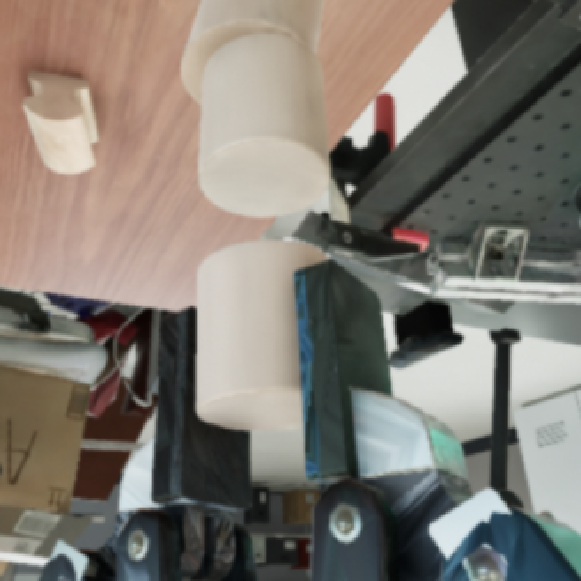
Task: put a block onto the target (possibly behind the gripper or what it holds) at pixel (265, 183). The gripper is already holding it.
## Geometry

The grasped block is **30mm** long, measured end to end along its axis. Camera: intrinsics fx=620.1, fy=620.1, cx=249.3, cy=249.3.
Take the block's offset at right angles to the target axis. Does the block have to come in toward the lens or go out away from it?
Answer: in
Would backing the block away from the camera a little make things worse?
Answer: Yes
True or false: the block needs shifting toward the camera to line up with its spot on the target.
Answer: True
